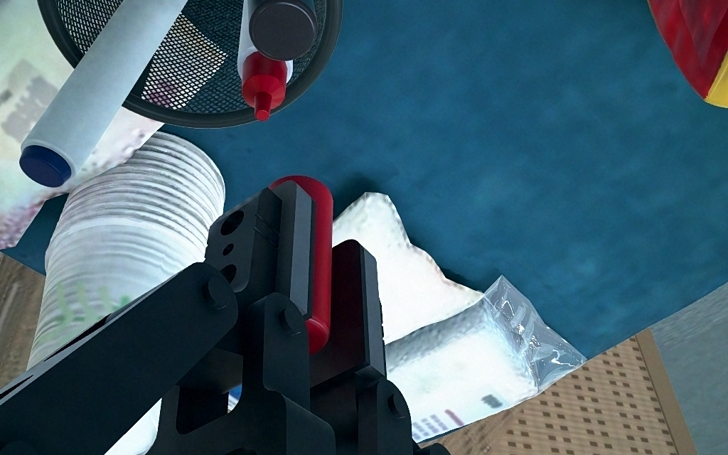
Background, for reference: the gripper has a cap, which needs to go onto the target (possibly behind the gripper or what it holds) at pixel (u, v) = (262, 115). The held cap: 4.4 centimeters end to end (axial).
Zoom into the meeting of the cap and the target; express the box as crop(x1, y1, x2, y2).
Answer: crop(220, 60, 390, 230)
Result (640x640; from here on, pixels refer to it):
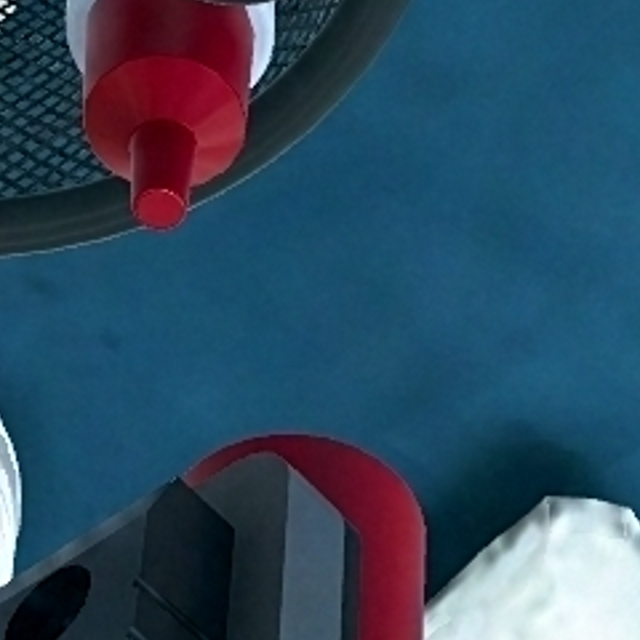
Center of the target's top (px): [159, 209]
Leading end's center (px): [292, 535]
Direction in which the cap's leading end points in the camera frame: [-0.05, -0.67, 0.74]
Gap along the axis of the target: 33.0 mm
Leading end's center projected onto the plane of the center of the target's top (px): [304, 244]
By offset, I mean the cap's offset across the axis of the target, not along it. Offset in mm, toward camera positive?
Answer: -1.9 mm
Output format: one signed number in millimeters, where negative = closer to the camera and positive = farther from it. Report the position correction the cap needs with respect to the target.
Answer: -1.9
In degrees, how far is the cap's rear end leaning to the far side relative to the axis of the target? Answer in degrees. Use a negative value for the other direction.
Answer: -1
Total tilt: 1°
